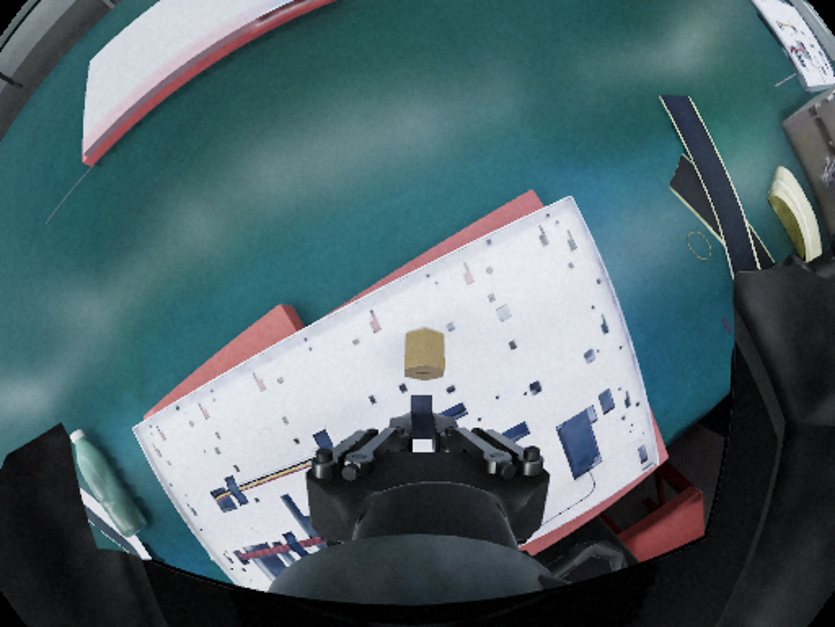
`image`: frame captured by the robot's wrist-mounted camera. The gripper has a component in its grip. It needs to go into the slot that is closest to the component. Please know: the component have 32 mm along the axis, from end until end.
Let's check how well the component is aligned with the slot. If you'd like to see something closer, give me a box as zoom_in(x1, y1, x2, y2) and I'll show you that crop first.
zoom_in(340, 320, 510, 490)
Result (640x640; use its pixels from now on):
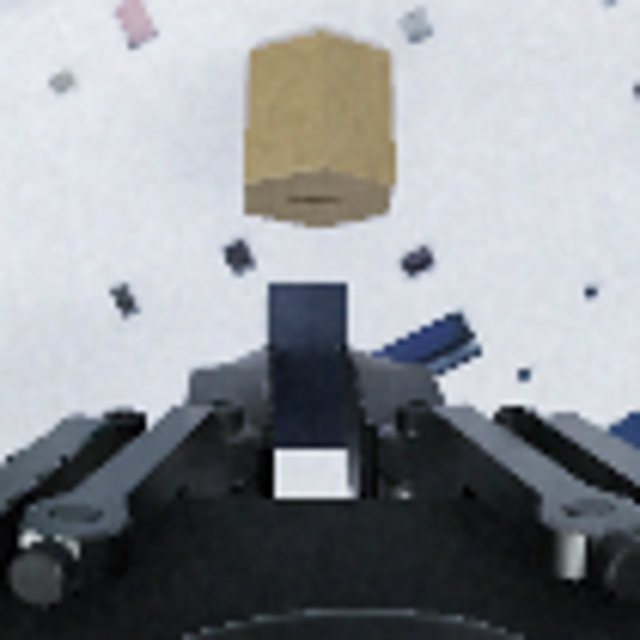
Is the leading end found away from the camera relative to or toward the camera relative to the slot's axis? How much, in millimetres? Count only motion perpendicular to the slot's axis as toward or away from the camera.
Hard to tell from this view: probably between 5.0 mm toward and 9.0 mm away. I'd look again from closer, or from another side.
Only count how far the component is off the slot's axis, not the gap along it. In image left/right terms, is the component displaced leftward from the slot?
Yes
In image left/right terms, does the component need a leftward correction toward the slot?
No
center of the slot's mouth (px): (318, 200)
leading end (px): (307, 281)
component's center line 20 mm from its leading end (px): (306, 387)
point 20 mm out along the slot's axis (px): (317, 300)
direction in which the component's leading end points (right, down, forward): [0.01, -0.89, 0.45]
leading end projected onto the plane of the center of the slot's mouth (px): (307, 197)
